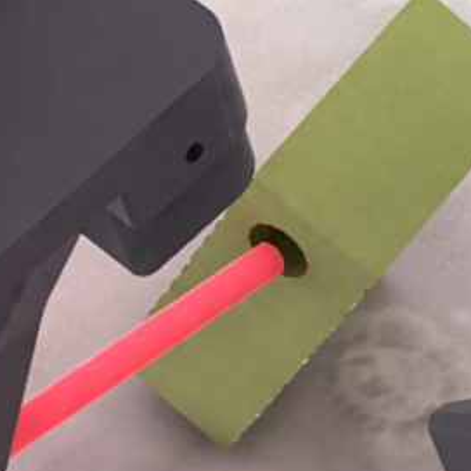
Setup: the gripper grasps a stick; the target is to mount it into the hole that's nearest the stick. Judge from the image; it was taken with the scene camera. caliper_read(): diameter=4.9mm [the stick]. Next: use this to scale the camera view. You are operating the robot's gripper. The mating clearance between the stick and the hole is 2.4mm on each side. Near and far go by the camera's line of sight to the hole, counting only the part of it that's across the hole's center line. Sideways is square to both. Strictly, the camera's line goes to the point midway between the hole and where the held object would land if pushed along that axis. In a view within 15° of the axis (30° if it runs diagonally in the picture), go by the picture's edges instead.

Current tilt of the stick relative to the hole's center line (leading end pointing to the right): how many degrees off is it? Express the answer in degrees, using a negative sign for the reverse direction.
13

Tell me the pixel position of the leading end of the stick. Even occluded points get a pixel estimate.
(273,256)

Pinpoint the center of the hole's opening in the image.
(278,251)

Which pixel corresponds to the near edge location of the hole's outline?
(290,236)

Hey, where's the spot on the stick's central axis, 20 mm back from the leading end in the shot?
(162,332)

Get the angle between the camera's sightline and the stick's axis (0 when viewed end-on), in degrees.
62 degrees

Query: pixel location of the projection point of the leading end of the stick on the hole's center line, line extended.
(272,257)

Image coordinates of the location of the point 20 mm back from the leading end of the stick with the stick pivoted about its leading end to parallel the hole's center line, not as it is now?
(187,355)

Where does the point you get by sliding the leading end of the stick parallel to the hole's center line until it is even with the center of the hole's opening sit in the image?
(279,249)
